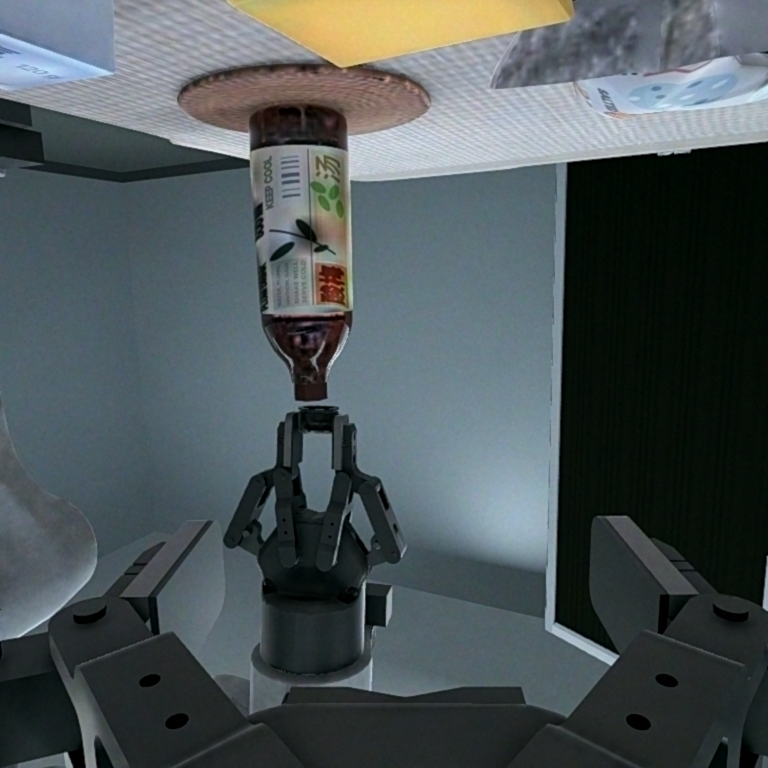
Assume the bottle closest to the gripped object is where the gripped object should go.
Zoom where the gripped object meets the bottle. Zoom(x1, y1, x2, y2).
zoom(240, 360, 340, 460)
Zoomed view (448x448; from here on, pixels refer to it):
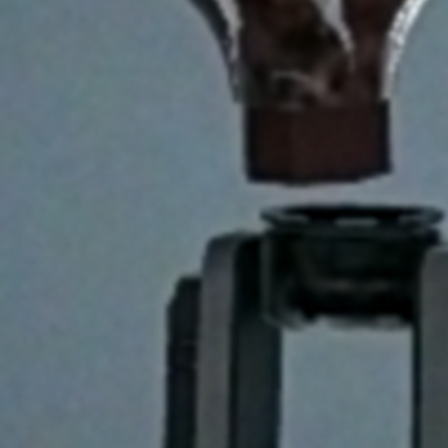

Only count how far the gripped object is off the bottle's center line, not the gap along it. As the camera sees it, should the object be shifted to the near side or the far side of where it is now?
the near side

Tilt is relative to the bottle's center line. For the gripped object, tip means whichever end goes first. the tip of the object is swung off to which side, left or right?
right

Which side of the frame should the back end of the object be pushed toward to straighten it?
Right

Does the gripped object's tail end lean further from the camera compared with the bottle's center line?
no

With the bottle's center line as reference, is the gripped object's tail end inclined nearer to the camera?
yes
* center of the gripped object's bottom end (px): [352, 211]
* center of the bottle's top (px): [317, 172]
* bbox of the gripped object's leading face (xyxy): [259, 202, 444, 221]
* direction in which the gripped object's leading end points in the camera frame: [0.02, -1.00, -0.07]
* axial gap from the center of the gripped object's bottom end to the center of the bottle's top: 9.4 mm
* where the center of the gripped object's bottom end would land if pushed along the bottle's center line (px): [349, 154]
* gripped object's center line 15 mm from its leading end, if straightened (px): [356, 302]
